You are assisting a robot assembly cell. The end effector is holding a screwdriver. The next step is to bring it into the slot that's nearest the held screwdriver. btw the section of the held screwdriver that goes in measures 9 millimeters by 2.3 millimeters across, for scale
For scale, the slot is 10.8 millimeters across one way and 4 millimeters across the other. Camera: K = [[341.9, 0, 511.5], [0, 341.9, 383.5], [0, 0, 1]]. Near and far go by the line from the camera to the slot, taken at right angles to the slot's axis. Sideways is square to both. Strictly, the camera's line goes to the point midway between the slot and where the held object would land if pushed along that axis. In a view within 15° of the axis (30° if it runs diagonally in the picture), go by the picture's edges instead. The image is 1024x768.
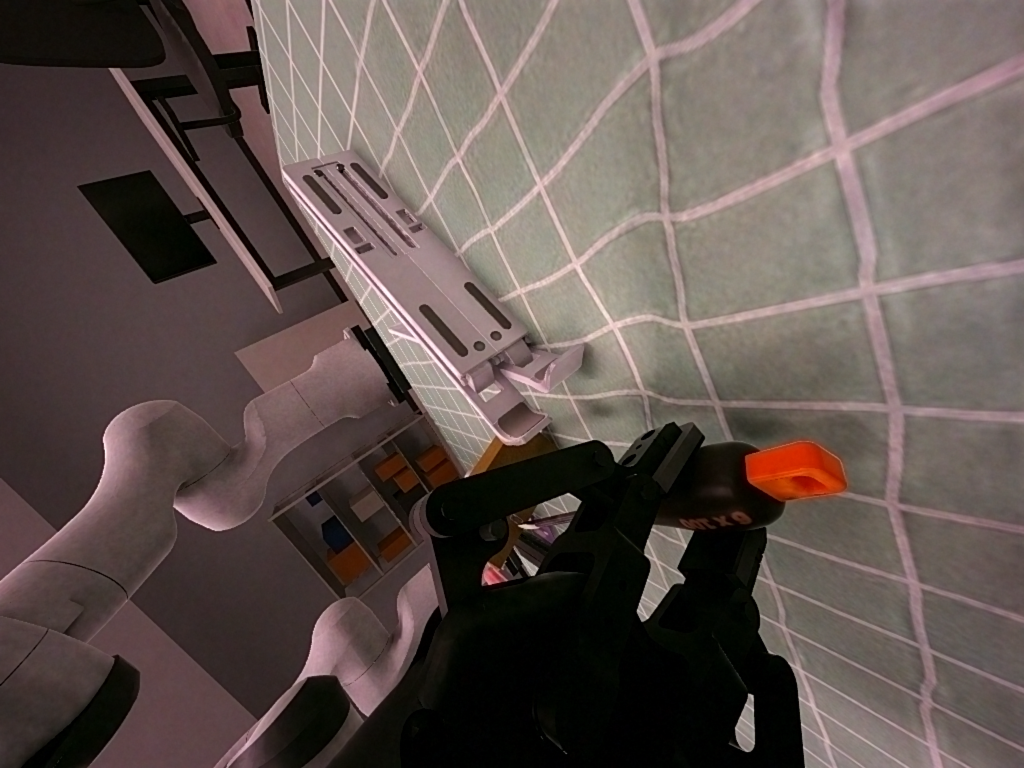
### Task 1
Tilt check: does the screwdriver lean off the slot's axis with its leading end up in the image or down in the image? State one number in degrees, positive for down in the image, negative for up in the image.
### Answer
17
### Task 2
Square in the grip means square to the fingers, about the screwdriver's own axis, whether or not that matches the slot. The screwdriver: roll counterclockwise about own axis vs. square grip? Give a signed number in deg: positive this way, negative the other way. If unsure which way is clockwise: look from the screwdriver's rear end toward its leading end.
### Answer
30
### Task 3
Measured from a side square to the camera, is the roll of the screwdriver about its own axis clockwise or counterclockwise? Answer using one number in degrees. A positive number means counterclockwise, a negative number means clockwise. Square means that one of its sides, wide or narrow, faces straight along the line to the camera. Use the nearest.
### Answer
-28
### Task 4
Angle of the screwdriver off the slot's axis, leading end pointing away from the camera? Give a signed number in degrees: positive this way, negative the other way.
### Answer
15
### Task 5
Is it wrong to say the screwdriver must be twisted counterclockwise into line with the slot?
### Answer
Yes
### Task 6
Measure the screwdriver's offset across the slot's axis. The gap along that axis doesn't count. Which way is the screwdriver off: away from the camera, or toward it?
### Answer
away
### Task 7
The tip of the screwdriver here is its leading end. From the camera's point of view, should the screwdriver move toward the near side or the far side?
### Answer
Toward the near side.
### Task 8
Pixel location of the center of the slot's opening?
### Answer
(516, 519)
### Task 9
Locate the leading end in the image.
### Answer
(521, 526)
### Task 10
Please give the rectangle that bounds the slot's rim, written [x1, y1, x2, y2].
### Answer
[510, 513, 522, 525]
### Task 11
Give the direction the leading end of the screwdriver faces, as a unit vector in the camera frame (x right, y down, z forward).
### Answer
[-0.42, 0.42, 0.80]
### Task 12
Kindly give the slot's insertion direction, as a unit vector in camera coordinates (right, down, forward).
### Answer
[-0.49, 0.04, 0.87]
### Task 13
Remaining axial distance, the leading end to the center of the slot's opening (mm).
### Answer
7.6 mm
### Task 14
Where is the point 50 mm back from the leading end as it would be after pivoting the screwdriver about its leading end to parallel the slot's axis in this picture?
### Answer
(562, 553)
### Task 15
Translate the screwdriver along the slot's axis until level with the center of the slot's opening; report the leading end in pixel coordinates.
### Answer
(516, 523)
